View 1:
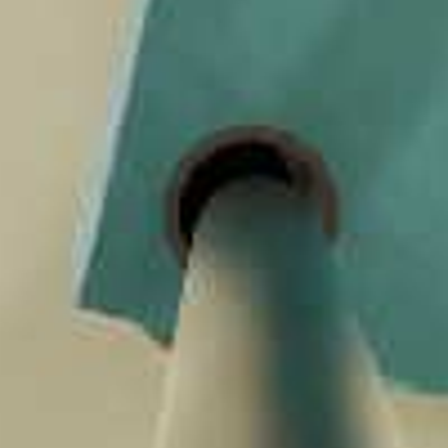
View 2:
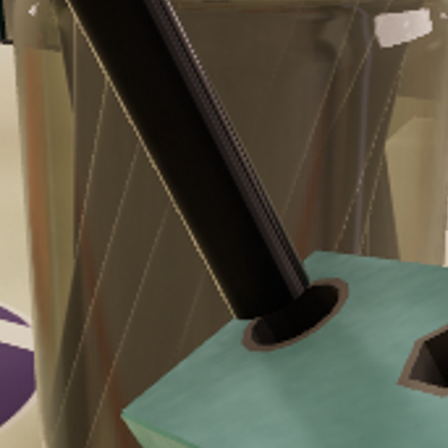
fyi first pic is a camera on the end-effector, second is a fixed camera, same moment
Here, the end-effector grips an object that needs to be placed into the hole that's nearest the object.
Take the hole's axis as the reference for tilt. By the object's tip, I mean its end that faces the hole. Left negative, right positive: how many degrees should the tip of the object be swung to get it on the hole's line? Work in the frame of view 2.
3°

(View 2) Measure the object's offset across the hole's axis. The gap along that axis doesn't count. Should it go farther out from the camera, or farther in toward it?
Farther in toward the camera, 1.5 mm.

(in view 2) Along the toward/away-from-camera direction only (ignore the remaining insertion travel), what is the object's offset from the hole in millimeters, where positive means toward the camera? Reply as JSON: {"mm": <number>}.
{"mm": -1.5}

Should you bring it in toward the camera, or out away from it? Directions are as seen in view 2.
In toward the camera

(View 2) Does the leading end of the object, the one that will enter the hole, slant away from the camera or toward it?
toward

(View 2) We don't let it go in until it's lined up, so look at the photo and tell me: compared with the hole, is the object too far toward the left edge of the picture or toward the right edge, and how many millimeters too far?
Toward the left edge, 1.6 mm

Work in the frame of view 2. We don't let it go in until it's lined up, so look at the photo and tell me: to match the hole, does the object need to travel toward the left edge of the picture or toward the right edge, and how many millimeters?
Toward the right edge, 1.6 mm

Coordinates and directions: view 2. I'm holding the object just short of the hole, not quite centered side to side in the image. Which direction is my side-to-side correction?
Rightward.
